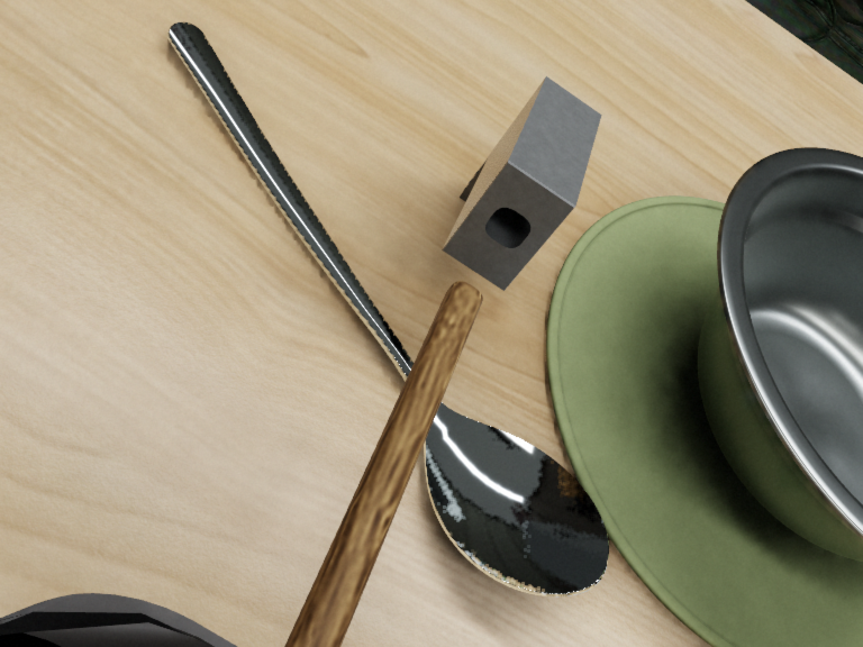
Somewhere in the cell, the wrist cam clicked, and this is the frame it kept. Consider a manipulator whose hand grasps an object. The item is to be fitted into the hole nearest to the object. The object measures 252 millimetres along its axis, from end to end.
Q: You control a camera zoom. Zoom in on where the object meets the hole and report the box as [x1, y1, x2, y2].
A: [380, 180, 620, 420]
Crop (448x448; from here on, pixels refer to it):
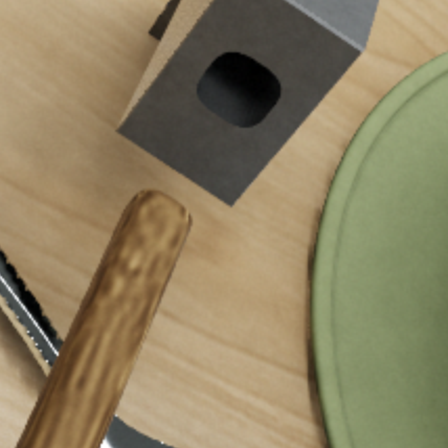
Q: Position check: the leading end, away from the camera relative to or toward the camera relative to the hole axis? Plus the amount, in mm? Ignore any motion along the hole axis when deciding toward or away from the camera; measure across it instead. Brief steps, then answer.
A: Leading end at (158, 216), hole at (238, 90)
Gap along the axis ≈ 25.7 mm
Pushed straight in, it lands at (206, 101)
Its miss has a component of 22.7 px away from the camera
Scale that way ≈ 6.93 px/mm
Offset = 22.7 / 6.93 = 3.3 mm
=> Away, 3.3 mm
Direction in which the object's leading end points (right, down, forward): [0.27, -0.57, 0.77]
